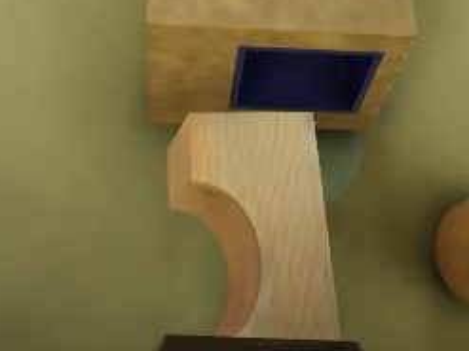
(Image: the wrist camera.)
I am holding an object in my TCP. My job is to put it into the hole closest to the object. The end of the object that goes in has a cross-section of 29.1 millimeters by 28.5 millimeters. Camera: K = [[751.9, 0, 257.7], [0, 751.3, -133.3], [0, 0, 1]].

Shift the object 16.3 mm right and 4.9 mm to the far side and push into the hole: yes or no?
No. Tilt the object's rear end 5° left and 8° to the near side, pivoting on its leading end. Twist it 9° counterclockwise, as seen from its rear end. Then make that move, and guide it straight in.
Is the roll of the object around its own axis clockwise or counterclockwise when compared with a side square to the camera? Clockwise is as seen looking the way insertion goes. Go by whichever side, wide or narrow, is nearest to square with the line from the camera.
clockwise
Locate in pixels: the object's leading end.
(237, 130)
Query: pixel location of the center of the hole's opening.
(302, 82)
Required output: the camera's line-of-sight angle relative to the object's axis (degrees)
75°
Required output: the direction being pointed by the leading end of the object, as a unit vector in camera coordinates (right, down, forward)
[-0.09, -0.82, 0.56]
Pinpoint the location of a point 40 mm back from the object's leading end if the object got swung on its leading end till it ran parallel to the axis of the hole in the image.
(234, 321)
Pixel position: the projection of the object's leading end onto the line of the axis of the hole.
(304, 137)
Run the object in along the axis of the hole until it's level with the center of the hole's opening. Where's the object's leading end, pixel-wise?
(238, 74)
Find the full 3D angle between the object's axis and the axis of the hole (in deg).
9°
